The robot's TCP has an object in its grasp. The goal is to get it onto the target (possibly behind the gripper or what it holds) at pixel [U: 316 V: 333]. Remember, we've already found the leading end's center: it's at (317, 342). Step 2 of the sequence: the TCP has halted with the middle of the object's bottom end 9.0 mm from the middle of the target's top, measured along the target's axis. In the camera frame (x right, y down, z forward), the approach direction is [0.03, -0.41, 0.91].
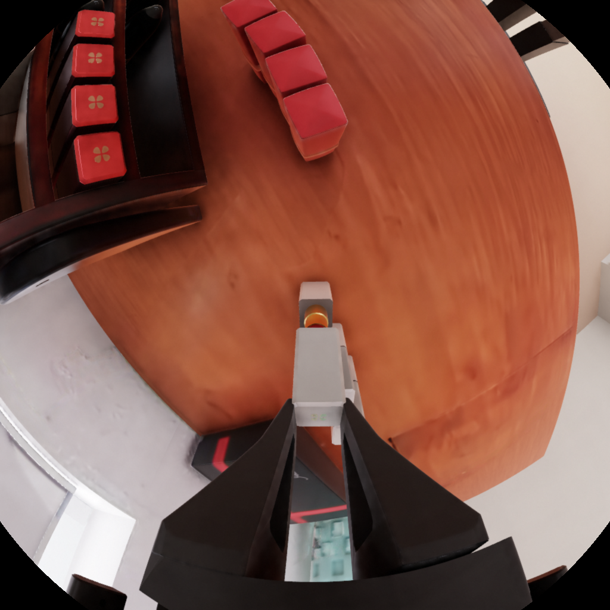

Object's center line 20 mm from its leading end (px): (317, 372)
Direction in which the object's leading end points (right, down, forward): [0.02, -0.62, 0.79]
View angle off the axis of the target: 31°
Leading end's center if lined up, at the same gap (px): (316, 342)
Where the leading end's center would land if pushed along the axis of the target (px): (317, 333)
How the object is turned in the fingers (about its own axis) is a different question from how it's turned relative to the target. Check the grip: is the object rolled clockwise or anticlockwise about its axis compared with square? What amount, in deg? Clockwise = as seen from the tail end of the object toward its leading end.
1° clockwise
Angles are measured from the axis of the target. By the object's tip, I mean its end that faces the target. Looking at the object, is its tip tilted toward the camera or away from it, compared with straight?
toward
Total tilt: 14°
